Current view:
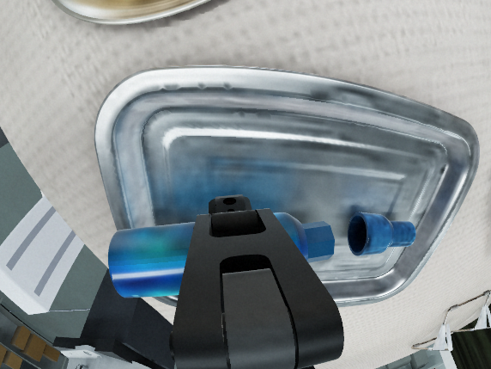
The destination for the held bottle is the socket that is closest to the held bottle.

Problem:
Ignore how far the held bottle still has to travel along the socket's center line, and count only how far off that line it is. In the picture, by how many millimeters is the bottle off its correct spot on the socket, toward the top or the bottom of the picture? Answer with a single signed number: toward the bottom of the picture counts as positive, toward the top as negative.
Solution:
+3.8 mm
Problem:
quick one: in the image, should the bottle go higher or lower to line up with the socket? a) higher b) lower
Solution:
a
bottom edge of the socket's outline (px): (356, 253)
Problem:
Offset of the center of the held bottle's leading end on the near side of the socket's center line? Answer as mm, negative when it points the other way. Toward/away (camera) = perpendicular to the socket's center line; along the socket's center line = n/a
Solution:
4.9
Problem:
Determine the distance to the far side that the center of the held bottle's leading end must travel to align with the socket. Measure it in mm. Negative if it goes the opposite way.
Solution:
4.9
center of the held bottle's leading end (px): (326, 240)
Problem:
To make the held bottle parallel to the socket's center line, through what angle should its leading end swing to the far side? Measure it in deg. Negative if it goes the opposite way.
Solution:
-3
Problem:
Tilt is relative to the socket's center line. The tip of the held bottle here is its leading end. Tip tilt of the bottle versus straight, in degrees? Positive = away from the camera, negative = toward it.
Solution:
+3°
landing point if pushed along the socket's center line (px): (360, 240)
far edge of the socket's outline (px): (348, 234)
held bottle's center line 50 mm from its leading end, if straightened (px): (243, 238)
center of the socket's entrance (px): (357, 234)
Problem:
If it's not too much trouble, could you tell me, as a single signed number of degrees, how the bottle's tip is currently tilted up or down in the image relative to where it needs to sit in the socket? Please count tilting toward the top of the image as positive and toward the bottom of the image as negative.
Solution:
+9°
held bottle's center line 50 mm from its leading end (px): (244, 252)
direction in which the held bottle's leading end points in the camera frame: [0.99, -0.11, 0.13]
